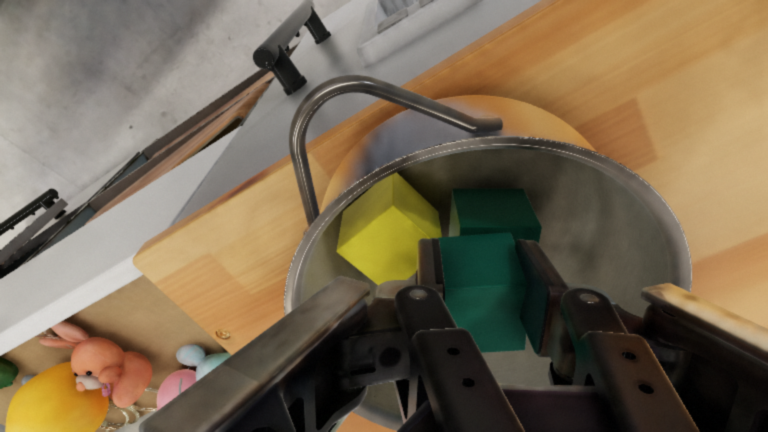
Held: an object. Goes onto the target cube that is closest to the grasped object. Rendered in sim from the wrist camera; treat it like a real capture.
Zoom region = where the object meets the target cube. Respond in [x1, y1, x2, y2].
[360, 170, 610, 420]
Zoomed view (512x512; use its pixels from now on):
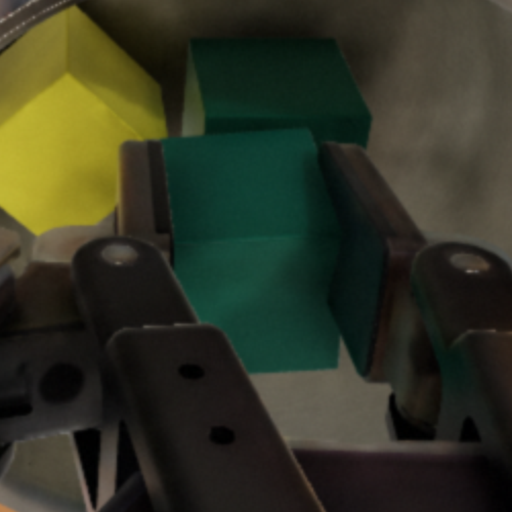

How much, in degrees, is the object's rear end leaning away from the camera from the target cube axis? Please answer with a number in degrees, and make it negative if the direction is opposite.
-1

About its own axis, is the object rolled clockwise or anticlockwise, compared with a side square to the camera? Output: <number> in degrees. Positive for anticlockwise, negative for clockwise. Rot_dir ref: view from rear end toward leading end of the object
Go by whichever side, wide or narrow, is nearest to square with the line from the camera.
-9

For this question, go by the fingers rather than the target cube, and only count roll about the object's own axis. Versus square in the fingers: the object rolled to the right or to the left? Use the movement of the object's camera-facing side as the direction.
left

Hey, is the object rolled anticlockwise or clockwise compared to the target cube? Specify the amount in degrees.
5° anticlockwise

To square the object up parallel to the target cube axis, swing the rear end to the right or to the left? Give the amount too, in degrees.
0°
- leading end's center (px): [225, 198]
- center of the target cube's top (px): [280, 183]
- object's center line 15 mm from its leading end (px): [237, 251]
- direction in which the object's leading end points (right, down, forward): [0.02, -0.52, 0.85]
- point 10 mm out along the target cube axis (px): [290, 218]

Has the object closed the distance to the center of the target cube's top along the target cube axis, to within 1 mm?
yes
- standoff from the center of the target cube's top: 0.6 mm
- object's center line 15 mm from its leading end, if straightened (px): [237, 252]
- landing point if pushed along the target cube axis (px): [225, 196]
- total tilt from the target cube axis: 1°
